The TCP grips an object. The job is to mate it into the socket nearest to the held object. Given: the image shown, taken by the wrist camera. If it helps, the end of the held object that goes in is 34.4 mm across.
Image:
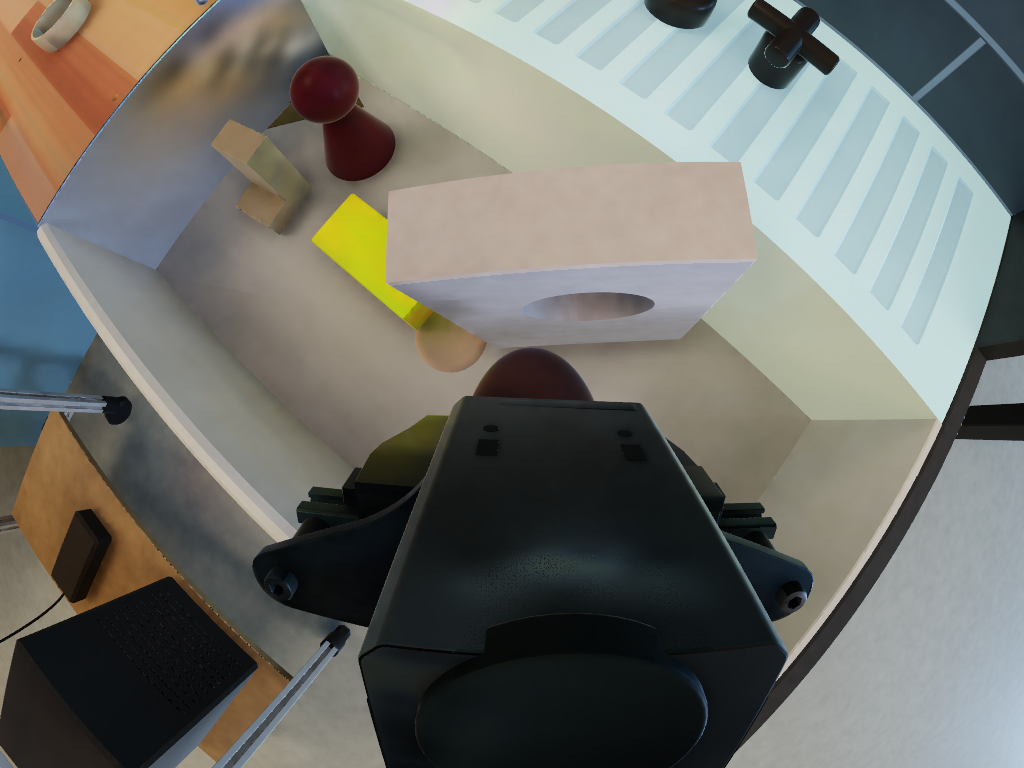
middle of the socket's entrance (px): x=588, y=308
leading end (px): x=529, y=350
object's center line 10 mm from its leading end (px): x=531, y=384
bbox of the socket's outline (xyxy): [521, 292, 654, 321]
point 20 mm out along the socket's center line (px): x=591, y=375
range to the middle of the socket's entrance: 15.1 cm
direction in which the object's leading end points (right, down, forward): [-0.02, -0.95, 0.32]
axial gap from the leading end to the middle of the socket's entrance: 13.2 mm
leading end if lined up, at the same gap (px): x=590, y=352
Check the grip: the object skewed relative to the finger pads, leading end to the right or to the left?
left
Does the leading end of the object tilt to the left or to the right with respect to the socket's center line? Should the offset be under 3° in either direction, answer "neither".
neither
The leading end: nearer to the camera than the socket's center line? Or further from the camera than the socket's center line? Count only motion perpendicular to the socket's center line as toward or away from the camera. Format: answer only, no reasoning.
nearer
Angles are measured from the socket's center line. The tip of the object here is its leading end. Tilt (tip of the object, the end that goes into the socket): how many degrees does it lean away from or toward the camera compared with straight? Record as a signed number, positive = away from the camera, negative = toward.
15°
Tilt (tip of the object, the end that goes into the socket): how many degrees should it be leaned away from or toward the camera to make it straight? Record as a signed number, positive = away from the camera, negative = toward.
-15°
